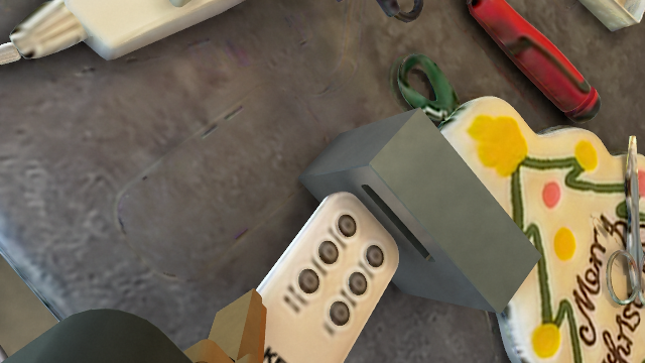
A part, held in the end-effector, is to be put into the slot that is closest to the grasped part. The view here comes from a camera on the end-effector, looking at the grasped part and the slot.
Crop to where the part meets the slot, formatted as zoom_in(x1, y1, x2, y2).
zoom_in(200, 53, 510, 363)
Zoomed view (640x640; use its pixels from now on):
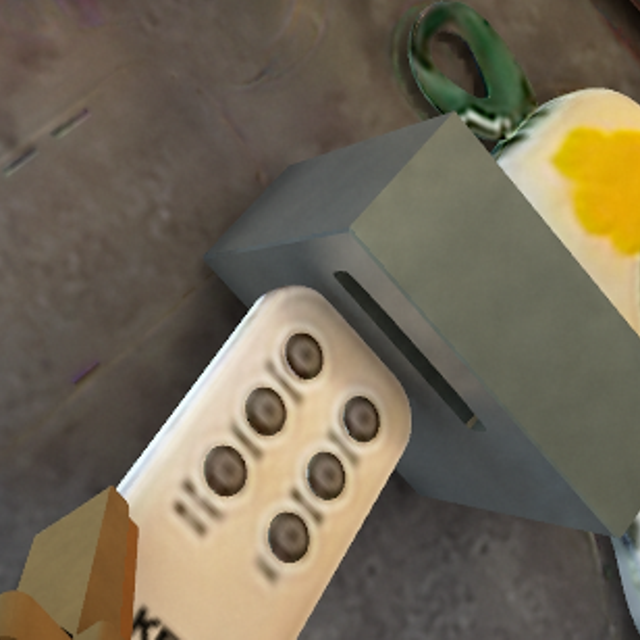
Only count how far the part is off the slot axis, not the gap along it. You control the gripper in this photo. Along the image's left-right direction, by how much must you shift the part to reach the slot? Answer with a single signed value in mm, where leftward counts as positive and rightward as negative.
-9 mm
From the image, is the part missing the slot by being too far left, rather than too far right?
Yes
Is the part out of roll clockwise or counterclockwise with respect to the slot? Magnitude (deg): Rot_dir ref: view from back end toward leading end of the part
clockwise, 0.4°
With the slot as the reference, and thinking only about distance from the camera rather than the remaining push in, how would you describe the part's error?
Further from the camera than the target
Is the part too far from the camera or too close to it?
Too far from the camera, by 9 mm.
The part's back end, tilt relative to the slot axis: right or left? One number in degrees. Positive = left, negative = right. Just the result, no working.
-6.4
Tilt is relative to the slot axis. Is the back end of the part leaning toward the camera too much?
Yes
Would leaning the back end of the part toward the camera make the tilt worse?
Yes
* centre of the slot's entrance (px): [411, 353]
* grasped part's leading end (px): [355, 340]
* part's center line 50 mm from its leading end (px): [209, 561]
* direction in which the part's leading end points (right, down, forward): [0.50, -0.64, 0.58]
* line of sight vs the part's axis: 54.4°
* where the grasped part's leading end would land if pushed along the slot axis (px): [361, 333]
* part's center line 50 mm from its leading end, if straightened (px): [167, 557]
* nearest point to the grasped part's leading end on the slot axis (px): [405, 360]
